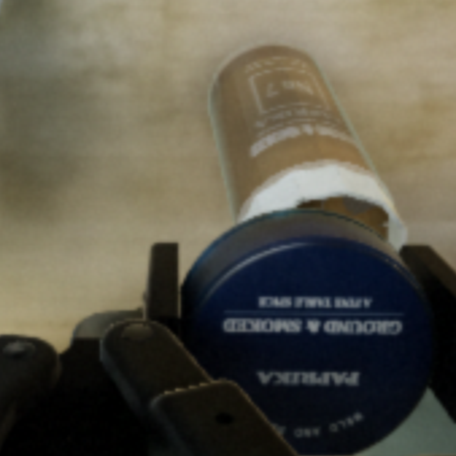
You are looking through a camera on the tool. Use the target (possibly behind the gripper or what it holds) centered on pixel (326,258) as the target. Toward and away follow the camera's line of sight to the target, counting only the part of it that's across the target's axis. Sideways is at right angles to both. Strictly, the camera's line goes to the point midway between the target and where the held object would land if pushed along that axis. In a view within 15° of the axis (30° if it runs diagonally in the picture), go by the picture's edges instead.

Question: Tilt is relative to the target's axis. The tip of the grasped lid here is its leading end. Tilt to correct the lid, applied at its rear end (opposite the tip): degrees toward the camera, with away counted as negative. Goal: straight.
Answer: -16.0°
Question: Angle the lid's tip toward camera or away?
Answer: toward
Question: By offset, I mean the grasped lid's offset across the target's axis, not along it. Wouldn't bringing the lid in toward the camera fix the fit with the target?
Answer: No
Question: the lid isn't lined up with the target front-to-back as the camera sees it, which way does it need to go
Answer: back, away from the camera
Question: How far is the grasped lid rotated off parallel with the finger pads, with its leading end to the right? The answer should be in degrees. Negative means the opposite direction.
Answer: 1.0
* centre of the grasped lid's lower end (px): (294, 321)
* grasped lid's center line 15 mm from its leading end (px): (308, 357)
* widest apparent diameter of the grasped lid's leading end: 243 px
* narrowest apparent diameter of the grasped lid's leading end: 214 px
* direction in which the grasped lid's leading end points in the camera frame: [-0.02, -0.33, 0.95]
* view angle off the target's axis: 41.5°
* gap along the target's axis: 43.8 mm
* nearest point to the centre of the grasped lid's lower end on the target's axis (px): (372, 377)
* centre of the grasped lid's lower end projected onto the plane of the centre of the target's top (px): (260, 206)
